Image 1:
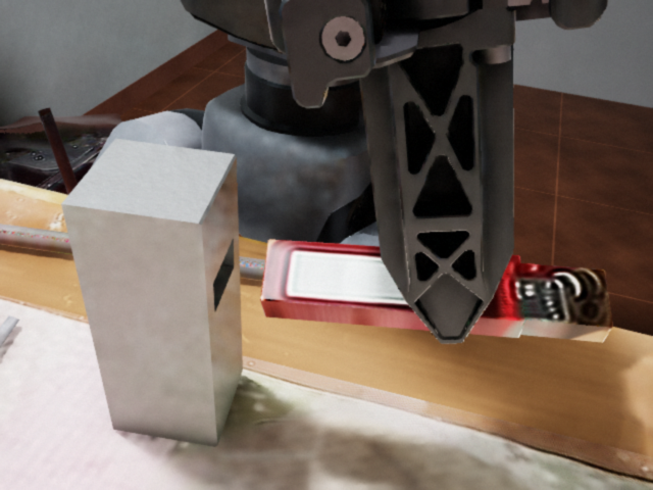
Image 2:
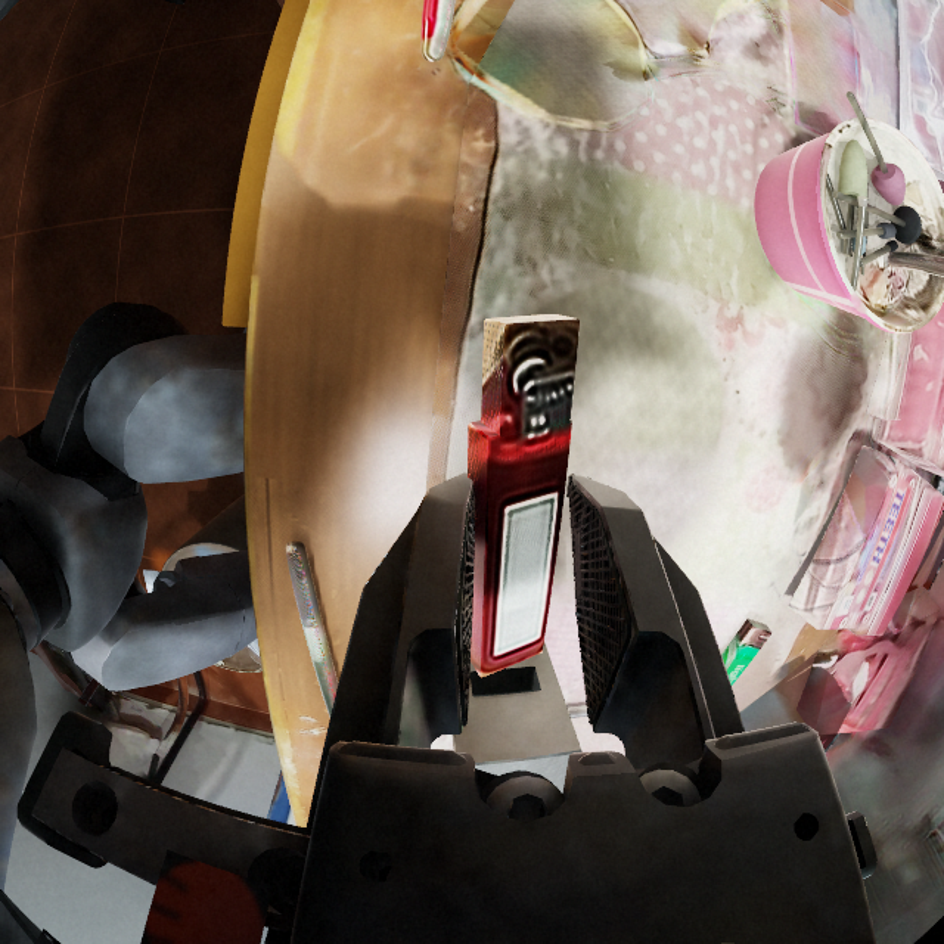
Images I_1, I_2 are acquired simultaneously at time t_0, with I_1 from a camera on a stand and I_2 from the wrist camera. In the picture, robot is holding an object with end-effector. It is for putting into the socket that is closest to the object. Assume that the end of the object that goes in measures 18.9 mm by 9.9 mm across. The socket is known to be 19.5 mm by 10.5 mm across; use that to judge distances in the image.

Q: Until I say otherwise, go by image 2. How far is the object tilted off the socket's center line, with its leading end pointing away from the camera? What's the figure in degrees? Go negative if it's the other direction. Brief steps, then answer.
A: Leading end at (504, 655)
50 mm back along its center line: (513, 495)
If it were straight, that would be at (510, 485)
The difference has a component of 9.1 px toward the camera
At about 1.78 px/mm, that's 9.1 / 1.78 = 5.1 mm
Its back end leans asin(5.1 / 50) = 6° that way, so its leading end points away from the camera
So: 6

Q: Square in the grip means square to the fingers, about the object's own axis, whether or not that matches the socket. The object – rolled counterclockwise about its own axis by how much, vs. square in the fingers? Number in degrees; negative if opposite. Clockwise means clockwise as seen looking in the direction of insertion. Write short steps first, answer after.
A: Across its leading end, its midline runs from (472, 666) to (534, 644)
Square in the fingers, that would run from (469, 654) to (538, 655)
So it's rolled about 27° counterclockwise
So: 27

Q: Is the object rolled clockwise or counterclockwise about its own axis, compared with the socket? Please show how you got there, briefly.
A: Across its leading end, its midline runs from (472, 666) to (534, 644)
Matched to the socket, that would run from (469, 658) to (538, 652)
So it's rolled about 19° counterclockwise
So: Counterclockwise
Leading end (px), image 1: (264, 277)
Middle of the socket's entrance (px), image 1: (224, 274)
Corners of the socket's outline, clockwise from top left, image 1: (233, 237), (234, 266), (214, 313), (213, 283)
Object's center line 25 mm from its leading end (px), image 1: (356, 283)
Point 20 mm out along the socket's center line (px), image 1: (297, 285)
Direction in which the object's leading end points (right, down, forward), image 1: [-0.99, -0.06, 0.14]
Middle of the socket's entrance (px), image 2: (505, 681)
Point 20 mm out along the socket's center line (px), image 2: (507, 628)
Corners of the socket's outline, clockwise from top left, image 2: (469, 671), (534, 665), (542, 690), (472, 697)
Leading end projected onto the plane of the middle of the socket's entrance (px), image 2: (503, 682)
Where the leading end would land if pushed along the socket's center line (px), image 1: (224, 271)

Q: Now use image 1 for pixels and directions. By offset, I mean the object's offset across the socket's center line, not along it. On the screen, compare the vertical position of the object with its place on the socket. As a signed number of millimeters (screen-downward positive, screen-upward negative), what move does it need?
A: +0.7 mm
